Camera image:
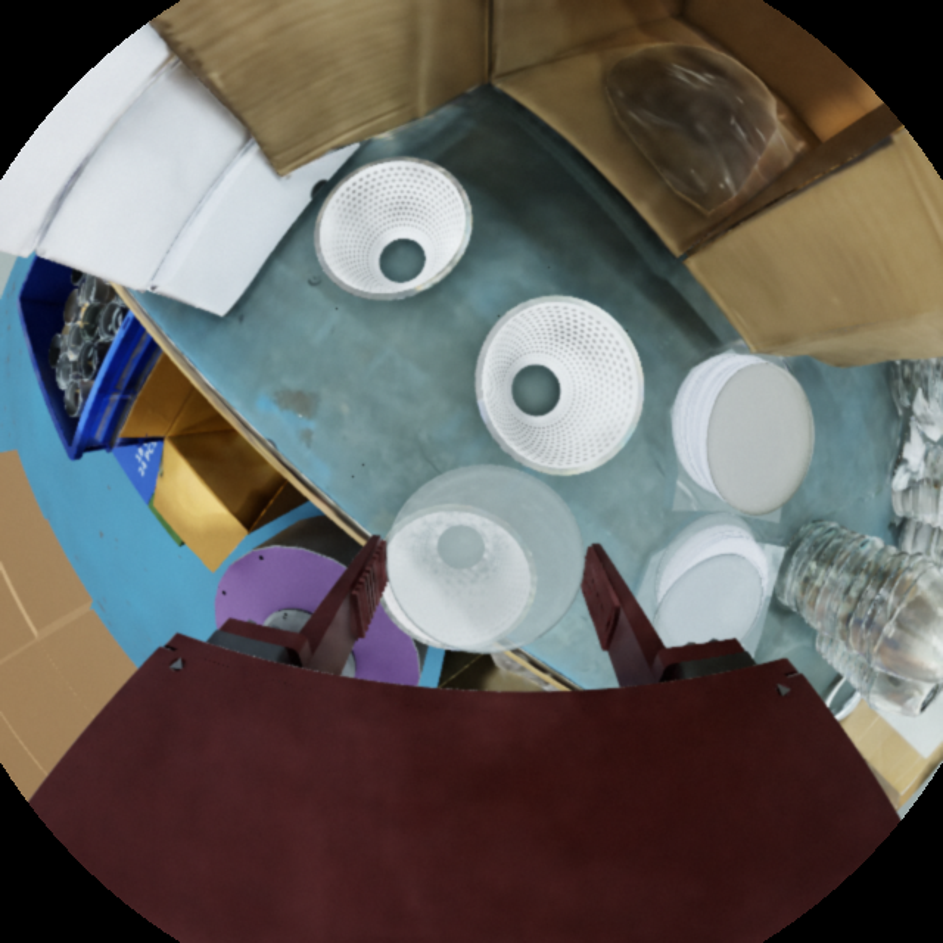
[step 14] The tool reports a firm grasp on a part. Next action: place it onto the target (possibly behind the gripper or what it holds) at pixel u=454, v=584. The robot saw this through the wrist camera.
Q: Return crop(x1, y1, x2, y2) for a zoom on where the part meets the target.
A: crop(310, 270, 760, 720)
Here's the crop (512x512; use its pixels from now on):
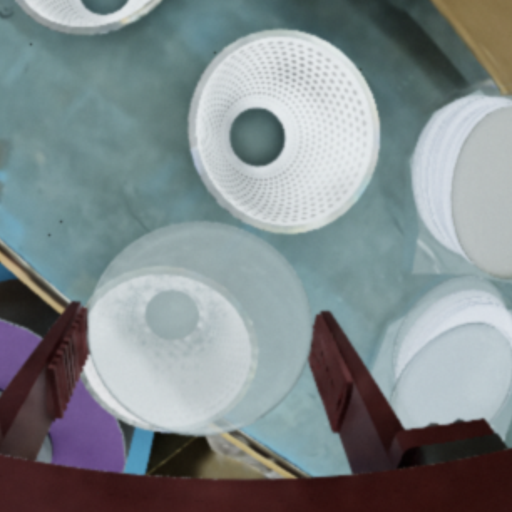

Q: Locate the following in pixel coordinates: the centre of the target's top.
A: (164, 357)

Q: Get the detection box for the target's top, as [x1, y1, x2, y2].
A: [73, 266, 258, 432]

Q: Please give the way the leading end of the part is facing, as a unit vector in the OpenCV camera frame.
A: [0.04, -0.06, 1.00]

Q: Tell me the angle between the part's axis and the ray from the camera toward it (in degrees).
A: 17°

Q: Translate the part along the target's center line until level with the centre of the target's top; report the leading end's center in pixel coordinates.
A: (199, 324)

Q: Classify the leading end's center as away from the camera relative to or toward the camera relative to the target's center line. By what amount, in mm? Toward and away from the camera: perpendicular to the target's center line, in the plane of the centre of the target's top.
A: Toward, 16.3 mm

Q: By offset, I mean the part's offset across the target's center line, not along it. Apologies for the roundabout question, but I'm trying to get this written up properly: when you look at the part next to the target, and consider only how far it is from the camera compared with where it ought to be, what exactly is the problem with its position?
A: It's too close to the camera

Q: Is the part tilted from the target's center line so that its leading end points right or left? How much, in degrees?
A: Right, 1°

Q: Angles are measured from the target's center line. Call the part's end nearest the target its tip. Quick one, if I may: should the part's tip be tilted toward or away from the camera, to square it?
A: Toward

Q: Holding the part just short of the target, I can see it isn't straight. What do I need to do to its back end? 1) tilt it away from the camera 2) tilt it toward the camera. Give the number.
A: 1
